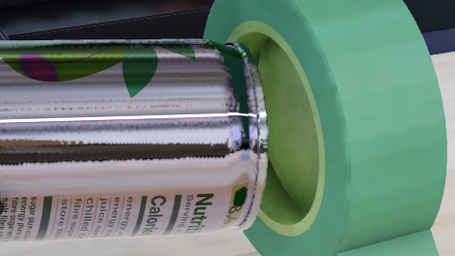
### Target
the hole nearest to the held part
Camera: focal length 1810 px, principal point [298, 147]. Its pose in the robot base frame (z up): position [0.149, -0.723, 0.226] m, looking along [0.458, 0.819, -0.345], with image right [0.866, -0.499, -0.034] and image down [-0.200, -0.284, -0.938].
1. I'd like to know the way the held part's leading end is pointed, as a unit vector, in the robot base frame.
[0.97, -0.21, -0.12]
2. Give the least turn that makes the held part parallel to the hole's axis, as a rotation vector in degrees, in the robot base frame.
[0, -7, 12]
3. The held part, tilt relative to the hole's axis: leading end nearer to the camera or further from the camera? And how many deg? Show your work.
If it were straight, the held part would be seen about 64° from end-on
It's seen about 73° from end-on
Its rear end leans 73 - 64 = 9° further from the camera, so its leading end points nearer to the camera
Final answer: 9° nearer
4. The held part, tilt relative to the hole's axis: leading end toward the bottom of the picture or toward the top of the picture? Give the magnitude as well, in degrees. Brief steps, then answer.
Leading end at [240, 135]
50 mm back along its center line: [59, 140]
If it were straight, that would be at [72, 173]
The difference has a component of 35.4 px toward the top of the picture
At about 3.81 px/mm, that's 35.4 / 3.81 = 9.3 mm
Its rear end leans asin(9.3 / 50) = 11° that way, so its leading end points toward the bottom of the picture
Final answer: 11° down
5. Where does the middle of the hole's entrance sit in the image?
[269, 129]
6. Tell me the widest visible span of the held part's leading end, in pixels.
188
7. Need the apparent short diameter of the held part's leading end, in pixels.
54
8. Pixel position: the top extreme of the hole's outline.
[247, 32]
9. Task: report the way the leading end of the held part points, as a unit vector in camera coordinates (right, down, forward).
[0.95, -0.03, 0.32]
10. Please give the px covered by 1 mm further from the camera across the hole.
1.6
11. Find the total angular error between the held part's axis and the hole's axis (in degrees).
14
